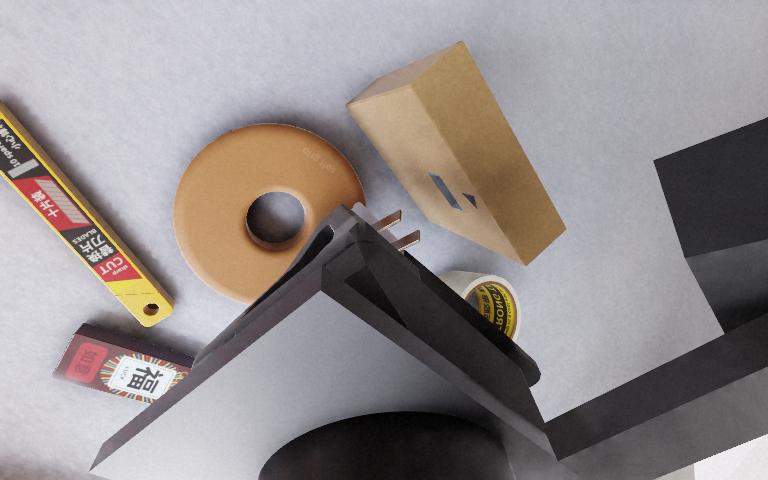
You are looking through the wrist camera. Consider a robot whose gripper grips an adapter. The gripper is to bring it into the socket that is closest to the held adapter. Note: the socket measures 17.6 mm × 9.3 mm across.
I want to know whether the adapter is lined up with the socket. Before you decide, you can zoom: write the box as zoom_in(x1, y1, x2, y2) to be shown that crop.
zoom_in(360, 130, 480, 250)
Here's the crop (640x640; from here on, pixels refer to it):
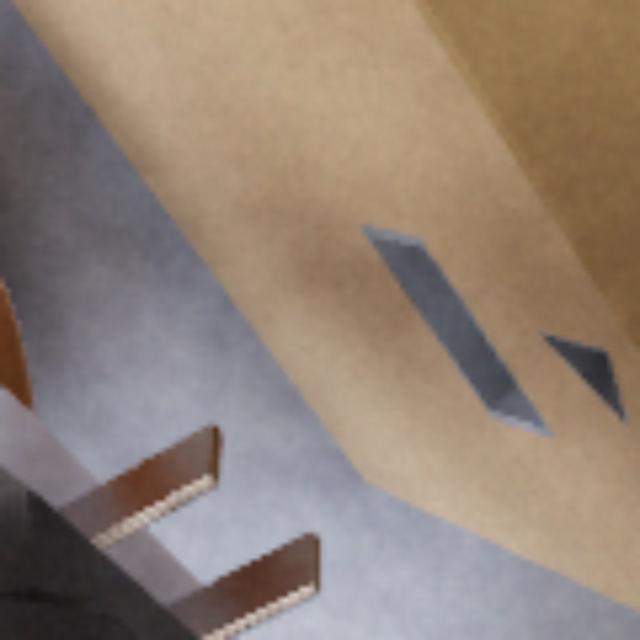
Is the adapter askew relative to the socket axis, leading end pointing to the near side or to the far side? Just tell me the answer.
near side
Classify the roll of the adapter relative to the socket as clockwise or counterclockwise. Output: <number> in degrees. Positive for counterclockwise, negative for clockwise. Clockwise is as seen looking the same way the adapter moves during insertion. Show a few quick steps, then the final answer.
Across its leading end, its midline runs from (211, 446) to (324, 566)
Matched to the socket, that would run from (213, 436) to (323, 576)
So it's rolled about 9° clockwise
Answer: -9
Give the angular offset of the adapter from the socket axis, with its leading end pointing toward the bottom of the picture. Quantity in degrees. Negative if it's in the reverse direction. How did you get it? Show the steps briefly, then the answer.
Leading end at (269, 507)
10 mm back along its center line: (163, 564)
If it were straight, that would be at (169, 596)
The difference has a component of 28.8 px toward the top of the picture
At about 13.23 px/mm, that's 28.8 / 13.23 = 2.2 mm
Its rear end leans asin(2.2 / 10) = 13° that way, so its leading end points toward the bottom of the picture
Answer: 13
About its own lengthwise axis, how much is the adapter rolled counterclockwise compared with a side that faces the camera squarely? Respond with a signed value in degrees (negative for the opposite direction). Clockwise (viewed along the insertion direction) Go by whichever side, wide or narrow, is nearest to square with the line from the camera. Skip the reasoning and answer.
-35
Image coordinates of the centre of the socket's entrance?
(457, 332)
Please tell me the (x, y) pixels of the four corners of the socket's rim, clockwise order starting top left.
(368, 236), (424, 248), (547, 429), (488, 408)
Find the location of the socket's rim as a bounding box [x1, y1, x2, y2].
[368, 236, 547, 429]
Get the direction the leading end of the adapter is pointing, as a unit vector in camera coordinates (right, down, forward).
[0.79, -0.41, -0.46]
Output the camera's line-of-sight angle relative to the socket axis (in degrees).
74 degrees
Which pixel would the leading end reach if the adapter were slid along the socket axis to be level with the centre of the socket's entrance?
(463, 336)
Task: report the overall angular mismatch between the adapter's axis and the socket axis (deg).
35 degrees
